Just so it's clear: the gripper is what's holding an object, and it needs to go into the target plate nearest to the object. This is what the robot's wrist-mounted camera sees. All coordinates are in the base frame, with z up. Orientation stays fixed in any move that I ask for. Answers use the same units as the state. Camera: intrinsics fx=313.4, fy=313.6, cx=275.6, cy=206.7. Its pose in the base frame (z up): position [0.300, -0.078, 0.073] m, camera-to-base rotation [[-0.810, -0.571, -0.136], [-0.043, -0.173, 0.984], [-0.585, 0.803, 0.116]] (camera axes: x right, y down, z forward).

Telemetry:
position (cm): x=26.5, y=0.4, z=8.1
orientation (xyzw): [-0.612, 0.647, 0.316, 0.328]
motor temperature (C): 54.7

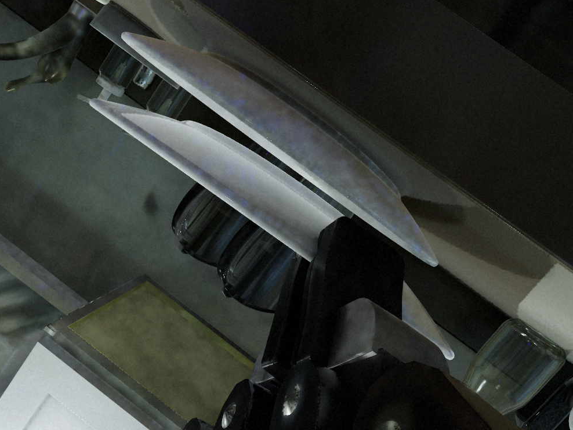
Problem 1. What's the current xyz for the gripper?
x=26.5, y=0.4, z=8.1
